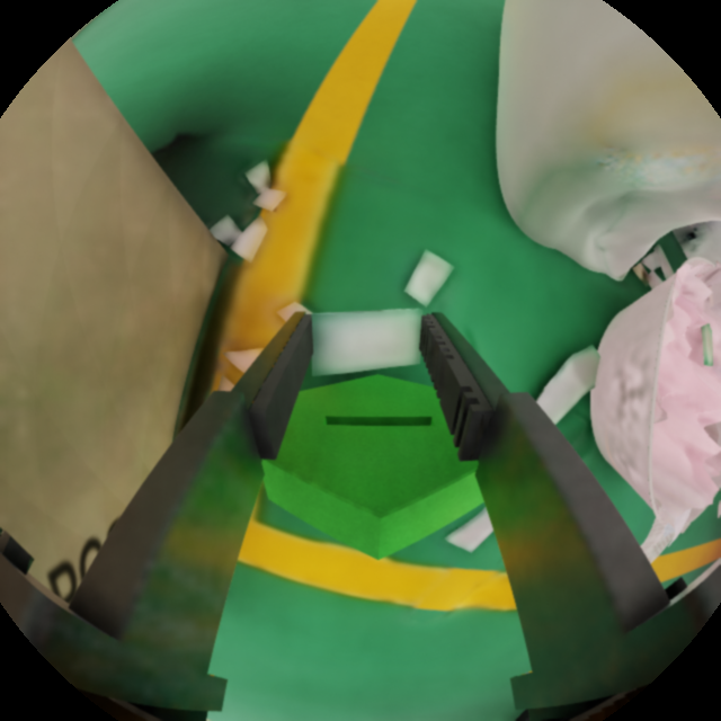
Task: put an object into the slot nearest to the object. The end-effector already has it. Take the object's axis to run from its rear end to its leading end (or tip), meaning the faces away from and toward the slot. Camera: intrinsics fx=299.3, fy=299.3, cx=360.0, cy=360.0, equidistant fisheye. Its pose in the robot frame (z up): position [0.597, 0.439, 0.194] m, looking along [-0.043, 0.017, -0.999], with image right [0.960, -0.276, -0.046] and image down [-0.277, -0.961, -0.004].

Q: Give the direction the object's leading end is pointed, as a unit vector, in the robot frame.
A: [-0.26, -0.89, -0.37]
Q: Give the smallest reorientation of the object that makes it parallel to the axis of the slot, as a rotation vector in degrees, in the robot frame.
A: [-1, 0, 0]
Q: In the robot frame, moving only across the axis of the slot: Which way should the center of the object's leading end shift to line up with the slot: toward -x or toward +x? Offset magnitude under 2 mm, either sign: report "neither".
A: +x
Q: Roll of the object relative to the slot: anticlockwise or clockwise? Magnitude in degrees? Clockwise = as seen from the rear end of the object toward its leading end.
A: Anticlockwise, 13.2 deg
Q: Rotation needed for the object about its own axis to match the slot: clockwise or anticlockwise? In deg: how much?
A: Clockwise, 13.2 deg
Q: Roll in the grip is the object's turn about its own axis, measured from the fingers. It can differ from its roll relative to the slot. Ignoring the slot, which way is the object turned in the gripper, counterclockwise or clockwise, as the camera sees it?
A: It's turned counterclockwise in the gripper.
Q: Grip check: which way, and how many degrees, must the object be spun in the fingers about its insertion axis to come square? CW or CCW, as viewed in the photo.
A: CW 11.7°
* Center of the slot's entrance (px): [379, 421]
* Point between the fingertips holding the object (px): [368, 329]
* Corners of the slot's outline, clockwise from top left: [325, 415], [431, 416], [434, 425], [323, 424]
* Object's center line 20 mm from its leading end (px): [366, 312]
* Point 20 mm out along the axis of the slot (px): [380, 372]
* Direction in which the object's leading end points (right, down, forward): [0.01, 0.93, 0.36]
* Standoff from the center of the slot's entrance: 20.9 mm
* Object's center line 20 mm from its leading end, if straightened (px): [366, 312]
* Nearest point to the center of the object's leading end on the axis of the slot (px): [380, 369]
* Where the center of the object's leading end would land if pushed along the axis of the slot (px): [367, 421]
